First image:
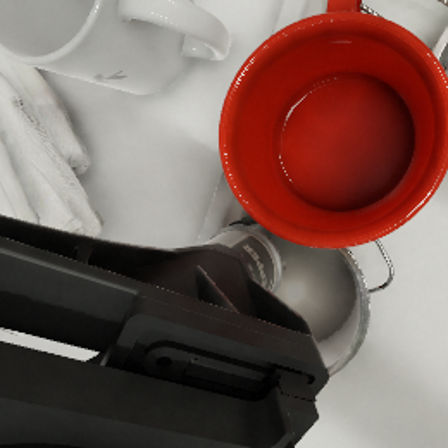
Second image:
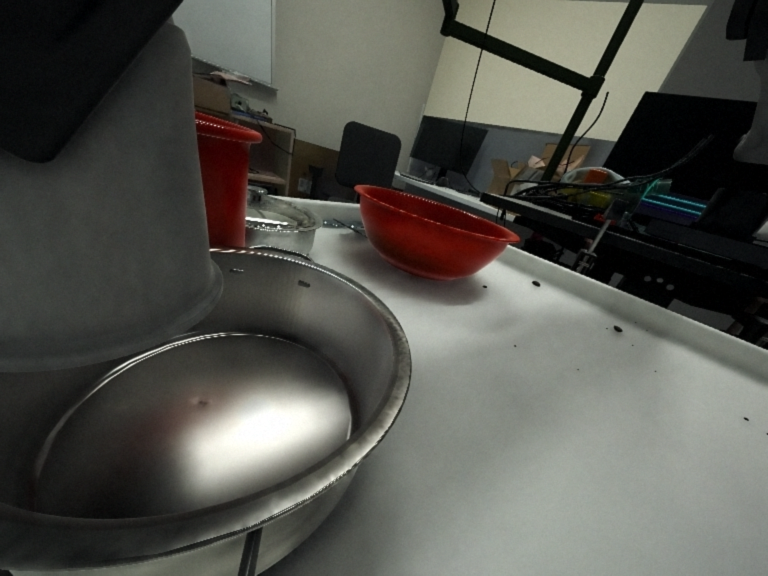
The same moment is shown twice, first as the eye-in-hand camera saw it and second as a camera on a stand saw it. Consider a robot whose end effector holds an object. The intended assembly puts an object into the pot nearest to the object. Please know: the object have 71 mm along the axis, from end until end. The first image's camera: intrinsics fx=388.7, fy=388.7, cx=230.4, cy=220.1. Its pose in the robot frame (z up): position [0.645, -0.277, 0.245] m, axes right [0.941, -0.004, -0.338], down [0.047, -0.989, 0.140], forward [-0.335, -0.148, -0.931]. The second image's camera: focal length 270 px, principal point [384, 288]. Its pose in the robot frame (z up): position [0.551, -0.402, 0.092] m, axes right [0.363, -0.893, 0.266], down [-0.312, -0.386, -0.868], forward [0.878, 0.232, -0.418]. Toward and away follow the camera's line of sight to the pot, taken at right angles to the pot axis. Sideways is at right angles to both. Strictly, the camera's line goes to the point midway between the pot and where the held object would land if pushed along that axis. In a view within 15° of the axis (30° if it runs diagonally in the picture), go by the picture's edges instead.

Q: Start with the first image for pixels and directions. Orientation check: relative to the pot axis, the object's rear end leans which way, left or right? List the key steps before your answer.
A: Leading end at [242, 265]
10 mm back along its center line: [234, 271]
If it were straight, that would be at [236, 270]
The difference has a component of 1.6 px left
At about 1.83 px/mm, that's 1.6 / 1.83 = 0.9 mm
Its rear end leans asin(0.9 / 10) = 5° that way, so its leading end points right
So: Left
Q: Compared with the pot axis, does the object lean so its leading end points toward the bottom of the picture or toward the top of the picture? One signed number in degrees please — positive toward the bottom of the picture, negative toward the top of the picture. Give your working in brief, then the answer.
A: Leading end at [242, 265]
10 mm back along its center line: [234, 271]
If it were straight, that would be at [236, 270]
The difference has a component of 0.8 px toward the bottom of the picture
At about 1.86 px/mm, that's 0.8 / 1.86 = 0.4 mm
Its rear end leans asin(0.4 / 10) = 2° that way, so its leading end points toward the top of the picture
So: -2
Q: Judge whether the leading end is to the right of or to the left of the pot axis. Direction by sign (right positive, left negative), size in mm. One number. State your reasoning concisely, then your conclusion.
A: Leading end at [242, 265], pot at [274, 302]
Gap along the axis ≈ 4.9 mm
Pushed straight in, it lands at [245, 263]
Its miss has a component of 30.0 px left
Scale that way ≈ 1.76 px/mm
Offset = 30.0 / 1.76 = 17.0 mm
So: -17.0
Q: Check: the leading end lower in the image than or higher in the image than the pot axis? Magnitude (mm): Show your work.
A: Leading end at [242, 265], pot at [274, 302]
Gap along the axis ≈ 4.9 mm
Pushed straight in, it lands at [245, 263]
Its miss has a component of 35.2 px toward the top of the picture
Scale that way ≈ 1.75 px/mm
Offset = 35.2 / 1.75 = 20.1 mm
So: Higher, 20.1 mm
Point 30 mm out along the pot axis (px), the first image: [259, 323]
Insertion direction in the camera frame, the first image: [0.34, -0.14, 0.93]
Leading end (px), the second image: [102, 290]
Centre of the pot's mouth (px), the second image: [236, 315]
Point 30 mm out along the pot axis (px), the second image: [241, 203]
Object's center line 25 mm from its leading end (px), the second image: [66, 175]
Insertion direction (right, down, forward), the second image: [-0.27, 0.87, 0.42]
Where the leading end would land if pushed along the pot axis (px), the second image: [106, 309]
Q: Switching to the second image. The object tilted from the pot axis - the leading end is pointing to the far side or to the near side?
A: Far side
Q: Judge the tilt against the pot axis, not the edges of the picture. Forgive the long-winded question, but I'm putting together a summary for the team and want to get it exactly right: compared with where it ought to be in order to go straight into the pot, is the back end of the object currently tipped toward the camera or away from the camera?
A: Toward
